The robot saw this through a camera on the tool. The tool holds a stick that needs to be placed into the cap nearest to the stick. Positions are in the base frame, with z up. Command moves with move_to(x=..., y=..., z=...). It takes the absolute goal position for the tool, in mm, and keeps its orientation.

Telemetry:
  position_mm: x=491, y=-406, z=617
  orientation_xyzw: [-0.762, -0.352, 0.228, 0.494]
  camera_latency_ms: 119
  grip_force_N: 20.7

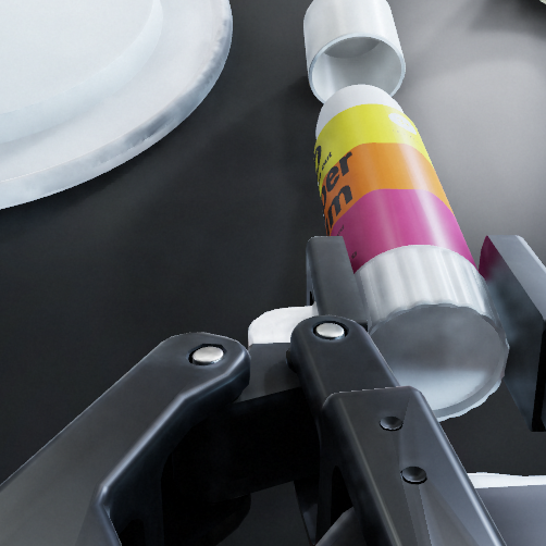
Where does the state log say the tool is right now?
x=491, y=-406, z=617
